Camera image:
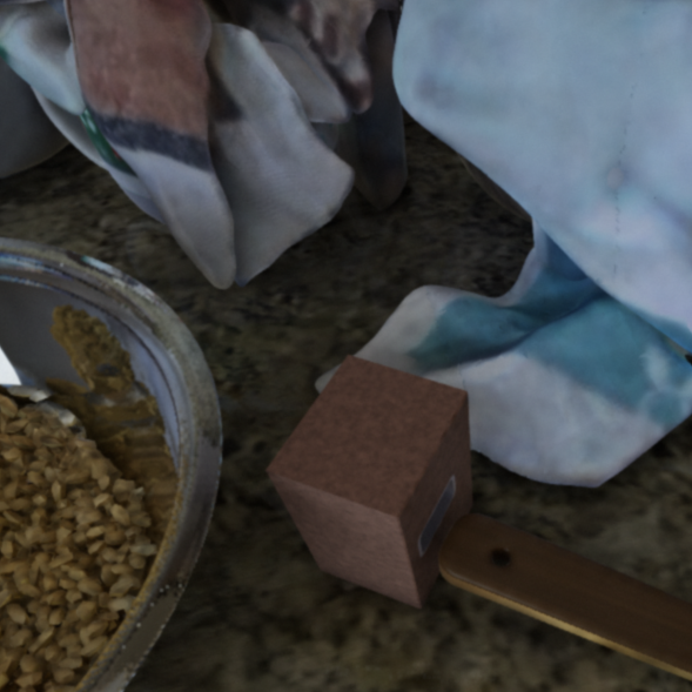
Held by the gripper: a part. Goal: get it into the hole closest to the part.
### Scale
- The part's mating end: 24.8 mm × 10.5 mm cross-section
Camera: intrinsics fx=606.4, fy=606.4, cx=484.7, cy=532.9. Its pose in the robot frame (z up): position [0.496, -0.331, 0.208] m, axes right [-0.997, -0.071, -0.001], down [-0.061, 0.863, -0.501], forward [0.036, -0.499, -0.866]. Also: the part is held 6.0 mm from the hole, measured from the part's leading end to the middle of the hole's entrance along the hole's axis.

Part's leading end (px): (445, 540)
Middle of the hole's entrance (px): (437, 515)
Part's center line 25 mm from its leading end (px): (516, 569)
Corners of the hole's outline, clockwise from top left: (452, 476), (454, 495), (422, 555), (419, 538)
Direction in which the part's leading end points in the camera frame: [-0.92, -0.37, 0.13]
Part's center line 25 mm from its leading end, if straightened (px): (516, 566)
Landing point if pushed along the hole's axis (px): (429, 534)
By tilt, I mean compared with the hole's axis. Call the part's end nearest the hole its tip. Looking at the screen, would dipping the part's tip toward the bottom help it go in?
Yes
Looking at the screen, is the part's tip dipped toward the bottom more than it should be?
No
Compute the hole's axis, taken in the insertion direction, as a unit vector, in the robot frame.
[0.95, -0.31, 0.00]
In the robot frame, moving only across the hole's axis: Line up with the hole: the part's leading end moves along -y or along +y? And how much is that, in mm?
6.7 mm -y
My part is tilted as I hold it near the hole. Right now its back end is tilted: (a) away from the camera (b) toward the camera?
a
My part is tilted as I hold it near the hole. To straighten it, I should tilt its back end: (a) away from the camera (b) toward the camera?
b
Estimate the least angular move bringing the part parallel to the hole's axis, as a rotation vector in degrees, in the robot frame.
[1, 4, 0]
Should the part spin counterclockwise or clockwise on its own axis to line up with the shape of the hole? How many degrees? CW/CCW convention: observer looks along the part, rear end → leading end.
1° counterclockwise
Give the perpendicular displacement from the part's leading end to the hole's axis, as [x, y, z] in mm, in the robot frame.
[-2.2, -6.7, 1.4]
